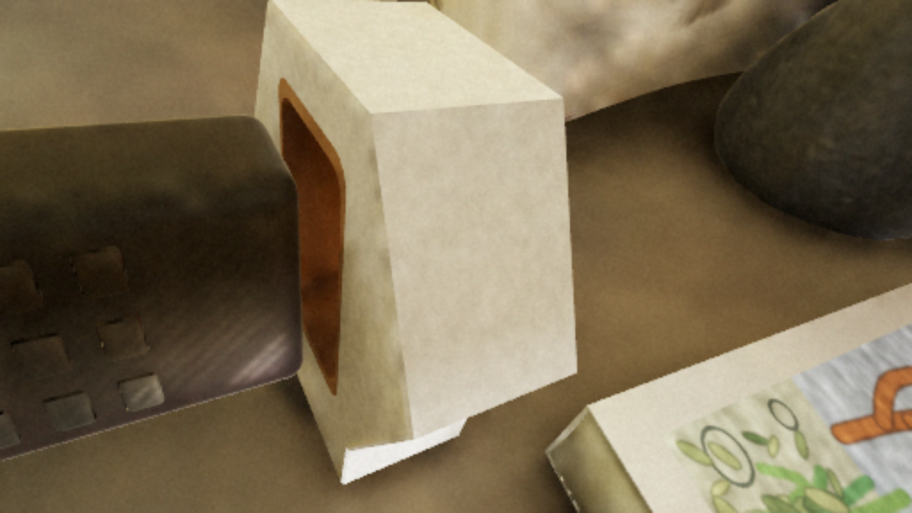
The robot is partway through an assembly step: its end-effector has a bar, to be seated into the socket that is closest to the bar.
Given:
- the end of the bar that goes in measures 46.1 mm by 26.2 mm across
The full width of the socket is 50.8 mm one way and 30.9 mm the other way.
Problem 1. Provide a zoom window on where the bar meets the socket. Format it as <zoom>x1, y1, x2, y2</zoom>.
<zoom>0, 0, 510, 510</zoom>
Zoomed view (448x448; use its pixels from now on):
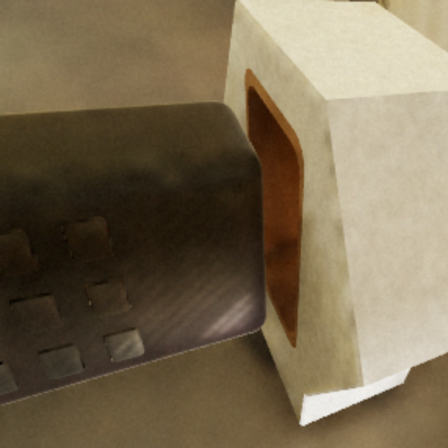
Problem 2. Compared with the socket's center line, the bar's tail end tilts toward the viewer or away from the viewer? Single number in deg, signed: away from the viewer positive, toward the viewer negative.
1
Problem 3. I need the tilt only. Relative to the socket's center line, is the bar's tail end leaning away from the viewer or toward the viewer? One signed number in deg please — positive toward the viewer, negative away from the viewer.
-1
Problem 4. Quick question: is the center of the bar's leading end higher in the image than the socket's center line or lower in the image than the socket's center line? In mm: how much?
0 mm
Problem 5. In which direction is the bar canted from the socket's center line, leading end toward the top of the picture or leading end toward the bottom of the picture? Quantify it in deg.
1° down
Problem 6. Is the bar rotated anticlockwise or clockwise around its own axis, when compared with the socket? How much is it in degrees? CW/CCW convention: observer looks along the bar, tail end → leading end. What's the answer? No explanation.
1° anticlockwise
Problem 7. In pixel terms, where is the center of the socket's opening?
(271, 218)
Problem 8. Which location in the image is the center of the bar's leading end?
(252, 220)
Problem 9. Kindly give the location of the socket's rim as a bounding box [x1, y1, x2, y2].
[246, 77, 300, 343]
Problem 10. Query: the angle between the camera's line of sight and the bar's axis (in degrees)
80
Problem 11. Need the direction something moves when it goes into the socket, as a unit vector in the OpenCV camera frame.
[0.85, -0.20, 0.48]
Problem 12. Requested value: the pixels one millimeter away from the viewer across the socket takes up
1.1
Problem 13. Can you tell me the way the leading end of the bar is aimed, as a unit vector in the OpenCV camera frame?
[0.87, -0.19, 0.46]
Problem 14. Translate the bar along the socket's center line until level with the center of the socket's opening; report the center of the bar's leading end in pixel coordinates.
(271, 216)
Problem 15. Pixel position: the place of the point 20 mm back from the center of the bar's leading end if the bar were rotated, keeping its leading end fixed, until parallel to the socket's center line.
(148, 241)
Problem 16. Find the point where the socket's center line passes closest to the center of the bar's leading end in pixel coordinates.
(252, 222)
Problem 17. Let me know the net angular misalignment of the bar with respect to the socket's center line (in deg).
2
